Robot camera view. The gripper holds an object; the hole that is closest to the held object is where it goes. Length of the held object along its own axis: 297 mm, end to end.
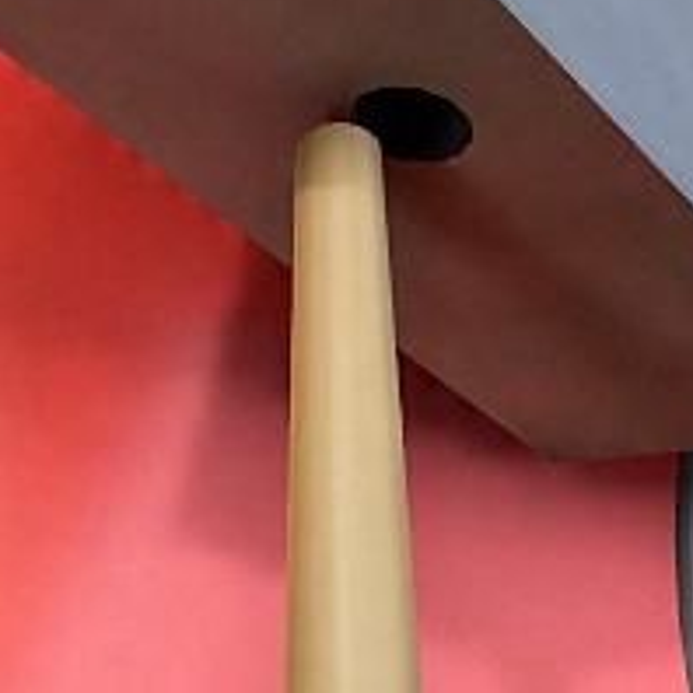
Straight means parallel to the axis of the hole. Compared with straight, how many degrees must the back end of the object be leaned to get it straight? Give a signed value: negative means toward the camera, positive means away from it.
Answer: +2°
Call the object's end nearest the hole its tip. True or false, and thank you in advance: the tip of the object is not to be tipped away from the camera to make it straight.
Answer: True
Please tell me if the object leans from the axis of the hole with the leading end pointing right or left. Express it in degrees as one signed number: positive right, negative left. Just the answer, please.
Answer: -12
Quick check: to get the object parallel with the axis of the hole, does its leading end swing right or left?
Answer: right
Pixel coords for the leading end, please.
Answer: (338, 141)
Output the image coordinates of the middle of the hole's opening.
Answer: (409, 126)
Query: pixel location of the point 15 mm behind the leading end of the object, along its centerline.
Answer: (345, 419)
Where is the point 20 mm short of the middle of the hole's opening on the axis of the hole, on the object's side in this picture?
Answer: (332, 499)
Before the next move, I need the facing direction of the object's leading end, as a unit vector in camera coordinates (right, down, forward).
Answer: [0.01, -0.82, 0.57]
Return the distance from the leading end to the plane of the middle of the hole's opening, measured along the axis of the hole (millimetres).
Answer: 2.0
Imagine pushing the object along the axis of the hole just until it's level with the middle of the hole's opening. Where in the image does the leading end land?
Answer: (345, 110)
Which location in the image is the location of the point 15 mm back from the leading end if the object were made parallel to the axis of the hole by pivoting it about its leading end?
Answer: (272, 415)
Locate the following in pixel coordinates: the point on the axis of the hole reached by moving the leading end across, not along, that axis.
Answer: (403, 157)
